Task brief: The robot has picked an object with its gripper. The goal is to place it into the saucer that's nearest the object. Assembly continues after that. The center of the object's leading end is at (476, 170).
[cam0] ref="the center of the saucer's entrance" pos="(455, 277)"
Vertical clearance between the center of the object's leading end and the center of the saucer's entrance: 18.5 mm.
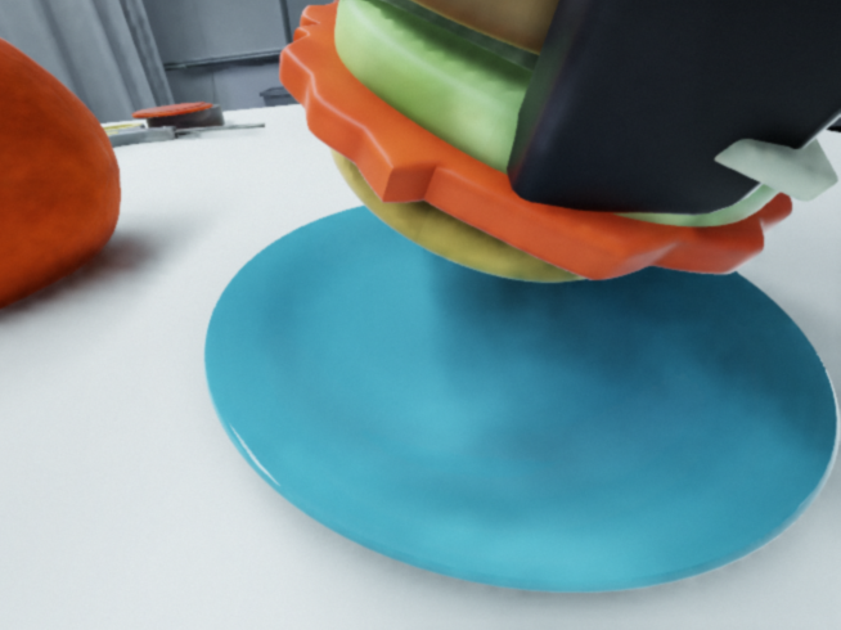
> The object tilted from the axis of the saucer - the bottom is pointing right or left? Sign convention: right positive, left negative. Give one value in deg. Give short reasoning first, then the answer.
Bottom at (476, 170)
20 mm back along its center line: (526, 67)
If it were straight, that would be at (483, 58)
The difference has a component of 42.5 px right
At about 6.37 px/mm, that's 42.5 / 6.37 = 6.7 mm
Its tail end leans asin(6.7 / 20) = 20° that way, so its bottom points left
=> -20

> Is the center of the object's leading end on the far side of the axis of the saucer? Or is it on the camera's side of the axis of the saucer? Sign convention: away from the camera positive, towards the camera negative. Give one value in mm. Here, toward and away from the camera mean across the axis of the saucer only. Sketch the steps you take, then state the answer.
Bottom at (476, 170), saucer at (455, 277)
Gap along the axis ≈ 18.5 mm
Pushed straight in, it lands at (470, 250)
Its miss has a component of 27.5 px away from the camera
Scale that way ≈ 2.32 px/mm
Offset = 27.5 / 2.32 = 11.9 mm
=> 11.9

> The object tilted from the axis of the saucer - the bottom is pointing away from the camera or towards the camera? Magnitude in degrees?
15° away
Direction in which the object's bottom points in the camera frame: [-0.16, 0.66, 0.74]
